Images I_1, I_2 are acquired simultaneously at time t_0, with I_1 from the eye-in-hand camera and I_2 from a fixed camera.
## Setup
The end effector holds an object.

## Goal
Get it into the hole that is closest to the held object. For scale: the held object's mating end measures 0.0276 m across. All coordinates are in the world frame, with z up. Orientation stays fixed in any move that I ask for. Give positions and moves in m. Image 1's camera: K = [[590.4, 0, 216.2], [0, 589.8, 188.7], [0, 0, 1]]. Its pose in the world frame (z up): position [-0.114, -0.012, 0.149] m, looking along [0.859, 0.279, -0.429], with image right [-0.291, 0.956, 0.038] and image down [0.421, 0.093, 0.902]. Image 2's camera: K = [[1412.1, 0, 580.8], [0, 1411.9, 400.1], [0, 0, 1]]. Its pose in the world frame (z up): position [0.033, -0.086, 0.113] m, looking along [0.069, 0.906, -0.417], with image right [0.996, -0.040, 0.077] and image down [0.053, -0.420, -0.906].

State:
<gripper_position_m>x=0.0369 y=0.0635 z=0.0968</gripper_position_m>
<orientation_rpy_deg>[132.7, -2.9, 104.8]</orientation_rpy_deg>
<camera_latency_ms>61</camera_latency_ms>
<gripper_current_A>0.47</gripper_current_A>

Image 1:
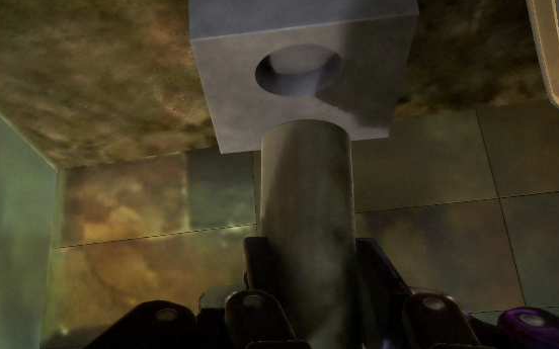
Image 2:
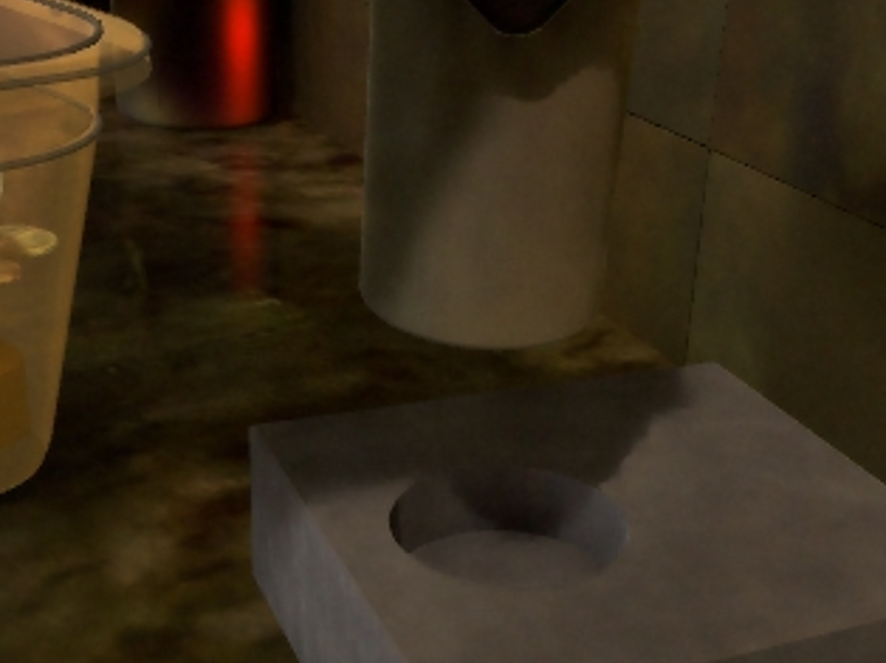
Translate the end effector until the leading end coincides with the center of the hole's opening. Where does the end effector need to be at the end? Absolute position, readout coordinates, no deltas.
x=0.0420 y=0.0666 z=0.0658
